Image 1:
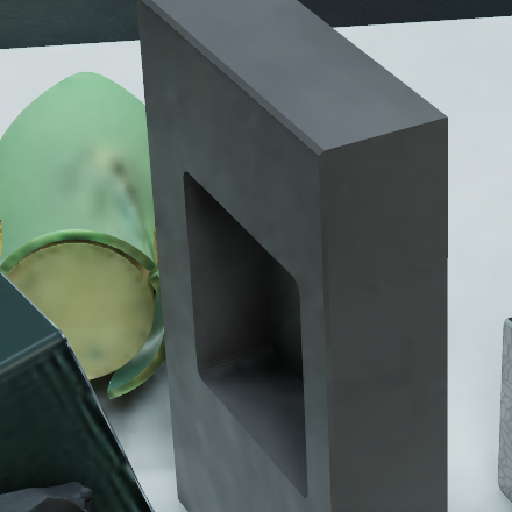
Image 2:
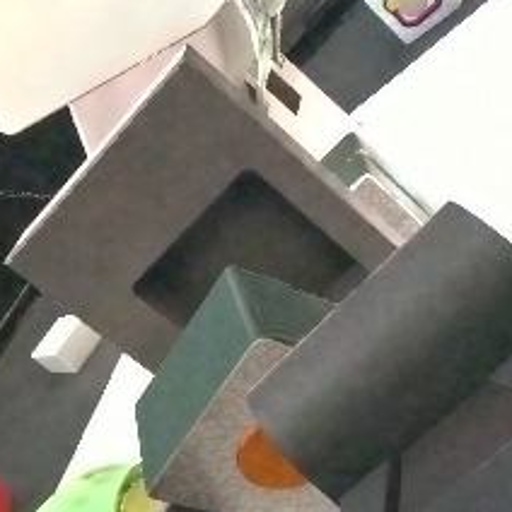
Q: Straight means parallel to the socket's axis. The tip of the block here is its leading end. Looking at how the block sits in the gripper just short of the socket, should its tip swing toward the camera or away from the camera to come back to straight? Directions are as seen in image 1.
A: Its tip should swing 8° away from the camera.

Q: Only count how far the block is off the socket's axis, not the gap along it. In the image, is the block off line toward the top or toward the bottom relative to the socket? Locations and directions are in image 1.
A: Toward the bottom

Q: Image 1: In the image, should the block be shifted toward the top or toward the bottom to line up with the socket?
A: Toward the top

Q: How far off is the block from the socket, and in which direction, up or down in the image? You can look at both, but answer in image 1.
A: 1.0 mm down

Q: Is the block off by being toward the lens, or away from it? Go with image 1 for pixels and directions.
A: Away from the lens, 4.8 mm.

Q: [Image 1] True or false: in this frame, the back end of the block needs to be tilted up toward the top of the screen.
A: True

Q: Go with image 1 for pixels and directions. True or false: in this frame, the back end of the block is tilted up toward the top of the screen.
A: False

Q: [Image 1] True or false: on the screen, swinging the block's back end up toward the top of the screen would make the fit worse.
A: False
